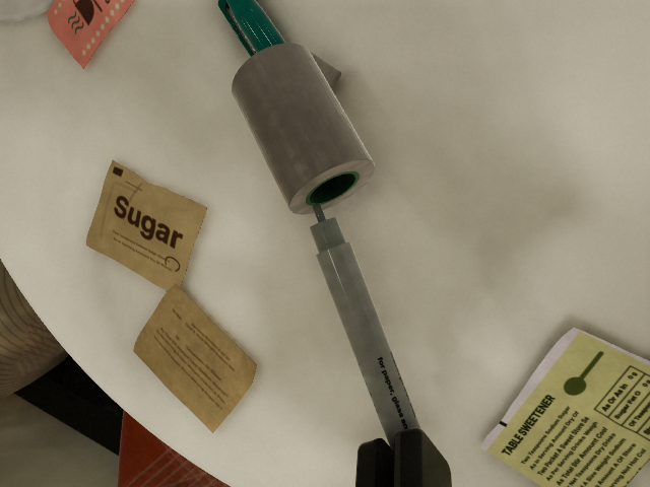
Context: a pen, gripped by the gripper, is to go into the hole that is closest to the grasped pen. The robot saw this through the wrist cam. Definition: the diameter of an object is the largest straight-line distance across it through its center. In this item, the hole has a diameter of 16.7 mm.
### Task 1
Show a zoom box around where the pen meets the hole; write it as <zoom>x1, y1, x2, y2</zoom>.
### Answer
<zoom>180, 150, 410, 380</zoom>
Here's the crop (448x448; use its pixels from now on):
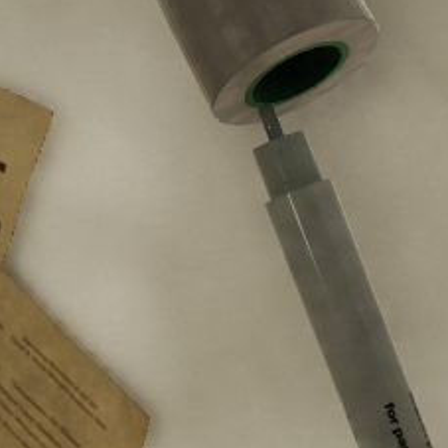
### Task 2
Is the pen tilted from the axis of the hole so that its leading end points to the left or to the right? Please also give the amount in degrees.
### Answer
7° right
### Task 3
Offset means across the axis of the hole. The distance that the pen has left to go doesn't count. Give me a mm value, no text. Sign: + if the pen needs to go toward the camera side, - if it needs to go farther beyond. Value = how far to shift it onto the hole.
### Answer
-3
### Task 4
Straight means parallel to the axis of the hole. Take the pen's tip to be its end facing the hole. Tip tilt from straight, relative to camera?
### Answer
11° toward the camera.
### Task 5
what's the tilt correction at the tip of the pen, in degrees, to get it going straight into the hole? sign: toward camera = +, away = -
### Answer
-11°
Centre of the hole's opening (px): [297, 75]
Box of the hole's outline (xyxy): [252, 45, 341, 103]
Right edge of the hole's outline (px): [341, 52]
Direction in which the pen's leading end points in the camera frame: [-0.36, -0.93, 0.07]
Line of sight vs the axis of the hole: 69°
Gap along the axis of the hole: 3 mm
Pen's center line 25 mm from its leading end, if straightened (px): [333, 237]
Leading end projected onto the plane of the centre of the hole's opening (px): [256, 90]
